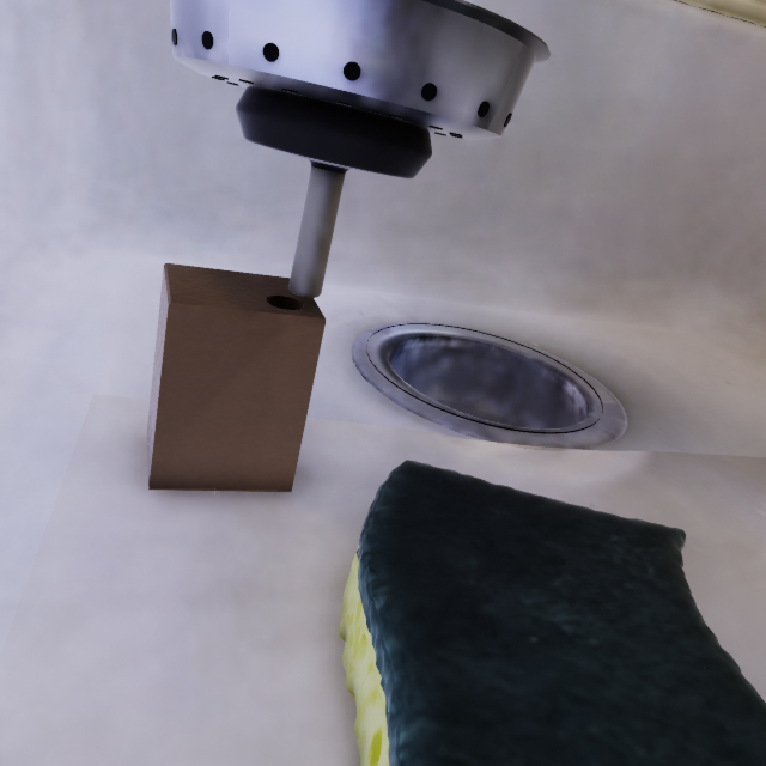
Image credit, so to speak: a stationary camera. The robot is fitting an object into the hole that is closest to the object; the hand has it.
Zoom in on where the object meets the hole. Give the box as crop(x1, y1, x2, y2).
crop(190, 150, 360, 320)
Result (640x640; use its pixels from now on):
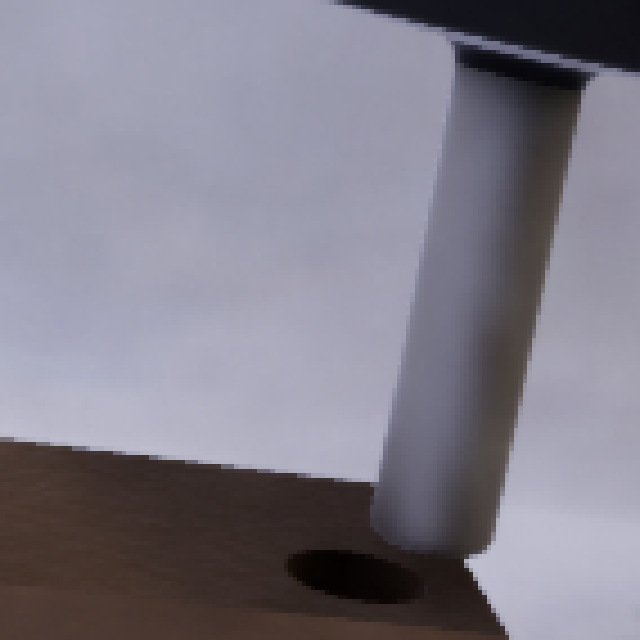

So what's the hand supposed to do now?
Tilt the object's top 6° closer to the camera, pivoting on its leading end. Move the object 4 mm left and 2 mm closer to the camera. Then slide it straight in.
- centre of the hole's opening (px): (356, 576)
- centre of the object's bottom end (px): (428, 548)
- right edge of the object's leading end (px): (489, 560)
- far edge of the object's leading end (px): (429, 535)
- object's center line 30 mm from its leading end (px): (522, 59)
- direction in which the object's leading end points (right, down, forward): [-0.22, 0.93, 0.30]
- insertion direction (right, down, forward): [-0.22, 0.89, 0.40]
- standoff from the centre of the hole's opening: 2 mm
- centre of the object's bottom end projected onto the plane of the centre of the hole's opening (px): (422, 579)
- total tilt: 6°
